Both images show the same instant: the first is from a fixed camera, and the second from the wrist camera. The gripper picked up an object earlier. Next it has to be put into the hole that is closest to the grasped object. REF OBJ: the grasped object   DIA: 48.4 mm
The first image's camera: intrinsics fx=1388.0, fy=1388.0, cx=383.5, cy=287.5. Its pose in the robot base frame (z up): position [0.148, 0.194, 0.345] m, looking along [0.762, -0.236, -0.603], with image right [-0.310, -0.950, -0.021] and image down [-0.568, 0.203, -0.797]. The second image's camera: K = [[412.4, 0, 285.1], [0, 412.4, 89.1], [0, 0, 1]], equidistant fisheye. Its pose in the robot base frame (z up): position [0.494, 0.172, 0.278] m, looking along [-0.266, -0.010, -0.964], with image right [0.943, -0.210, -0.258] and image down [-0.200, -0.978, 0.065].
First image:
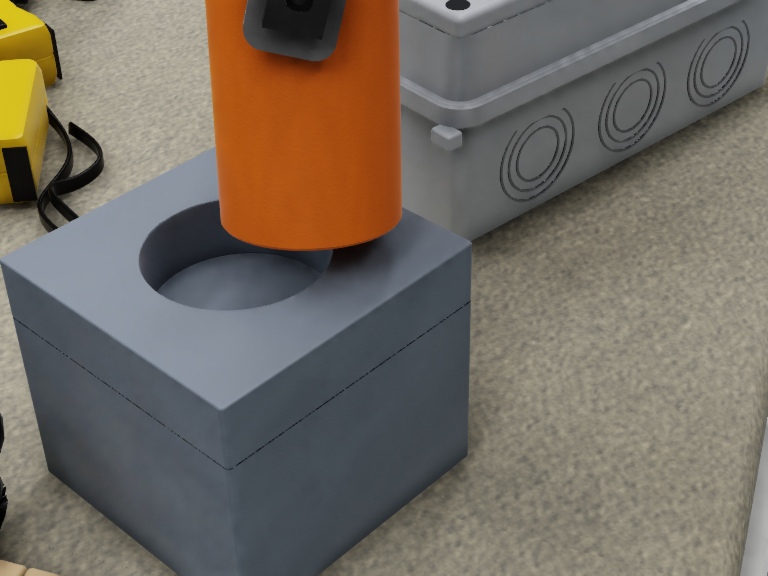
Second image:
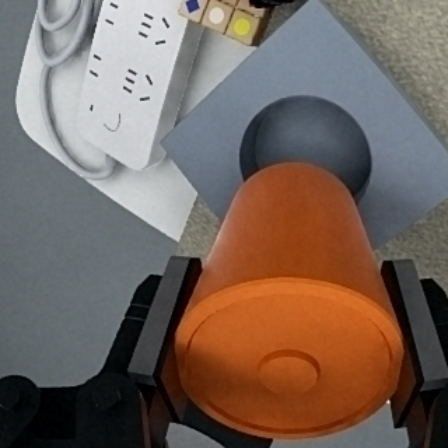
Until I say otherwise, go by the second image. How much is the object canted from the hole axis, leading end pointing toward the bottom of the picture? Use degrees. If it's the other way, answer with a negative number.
-1

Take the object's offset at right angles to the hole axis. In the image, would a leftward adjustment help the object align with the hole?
No

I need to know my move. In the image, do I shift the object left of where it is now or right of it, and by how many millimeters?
Right of it, 1.3 mm

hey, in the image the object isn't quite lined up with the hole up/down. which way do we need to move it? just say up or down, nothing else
up

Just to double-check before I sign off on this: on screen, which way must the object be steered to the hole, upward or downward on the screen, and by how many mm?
Upward, 21.0 mm
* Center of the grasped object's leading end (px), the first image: (311, 217)
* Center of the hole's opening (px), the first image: (236, 250)
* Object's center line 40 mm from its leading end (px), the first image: (305, 71)
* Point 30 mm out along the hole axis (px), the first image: (226, 156)
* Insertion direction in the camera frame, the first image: [0.02, 0.80, 0.60]
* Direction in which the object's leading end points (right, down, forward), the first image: [0.02, 0.92, 0.40]
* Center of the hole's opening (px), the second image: (303, 163)
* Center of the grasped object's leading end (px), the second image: (293, 222)
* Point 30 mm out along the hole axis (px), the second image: (282, 185)
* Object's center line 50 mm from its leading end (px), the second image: (291, 296)
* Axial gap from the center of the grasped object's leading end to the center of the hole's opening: 9.9 mm
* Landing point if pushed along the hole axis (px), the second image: (299, 213)
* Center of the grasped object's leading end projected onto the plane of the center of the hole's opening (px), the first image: (313, 247)
